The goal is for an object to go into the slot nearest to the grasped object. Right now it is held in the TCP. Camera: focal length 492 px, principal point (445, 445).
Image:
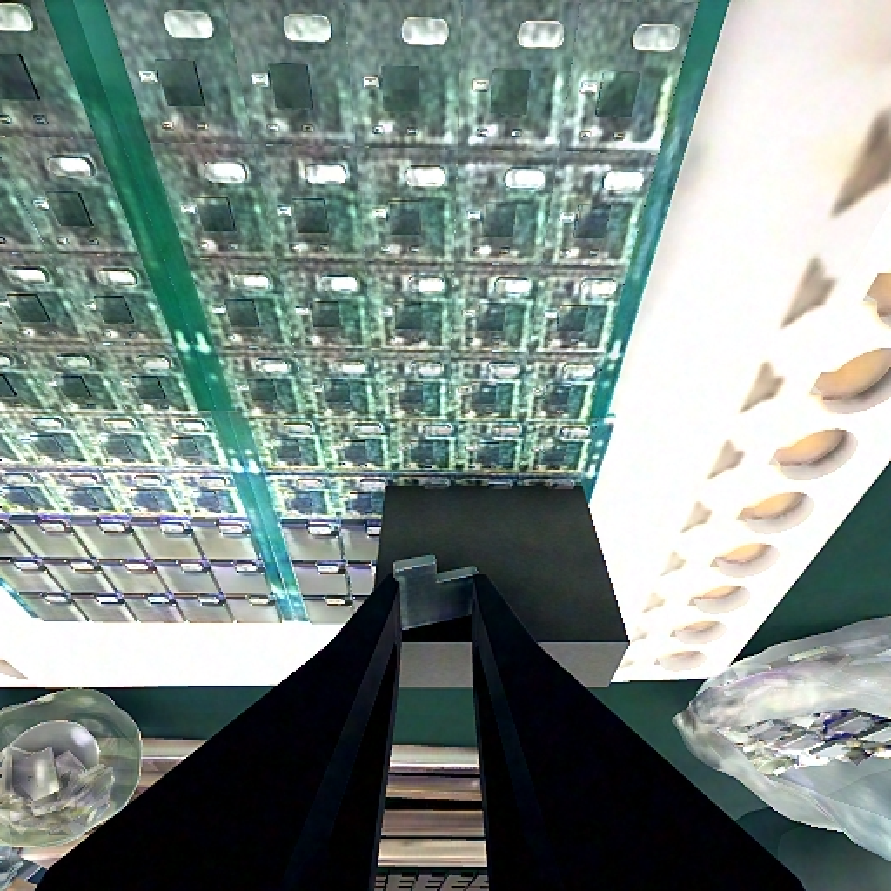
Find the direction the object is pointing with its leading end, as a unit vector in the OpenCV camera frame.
[-0.01, 0.84, 0.55]

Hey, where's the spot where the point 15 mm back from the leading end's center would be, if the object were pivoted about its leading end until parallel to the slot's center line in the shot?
(437, 582)

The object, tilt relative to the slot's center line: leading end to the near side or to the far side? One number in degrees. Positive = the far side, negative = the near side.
-8

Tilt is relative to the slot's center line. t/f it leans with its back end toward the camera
false

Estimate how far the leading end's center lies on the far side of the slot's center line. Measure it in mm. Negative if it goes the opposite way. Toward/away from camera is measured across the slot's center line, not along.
-2.5

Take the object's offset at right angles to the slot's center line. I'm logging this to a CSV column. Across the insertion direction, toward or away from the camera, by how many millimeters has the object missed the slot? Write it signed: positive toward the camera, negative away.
2.5

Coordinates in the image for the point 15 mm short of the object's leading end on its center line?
(437, 574)

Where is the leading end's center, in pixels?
(437, 618)

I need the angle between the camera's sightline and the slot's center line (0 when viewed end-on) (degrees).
30°

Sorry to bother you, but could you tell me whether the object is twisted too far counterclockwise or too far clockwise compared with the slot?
Counterclockwise

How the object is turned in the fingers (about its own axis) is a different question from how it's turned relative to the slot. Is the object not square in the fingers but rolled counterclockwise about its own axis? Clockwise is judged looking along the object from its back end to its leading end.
yes

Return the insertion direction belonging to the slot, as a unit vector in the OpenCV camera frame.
[-0.01, 0.76, 0.65]

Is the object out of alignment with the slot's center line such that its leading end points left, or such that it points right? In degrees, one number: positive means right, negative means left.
0

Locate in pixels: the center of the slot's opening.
(452, 617)

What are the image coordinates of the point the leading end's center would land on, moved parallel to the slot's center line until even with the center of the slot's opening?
(437, 627)

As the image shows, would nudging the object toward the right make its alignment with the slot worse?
No
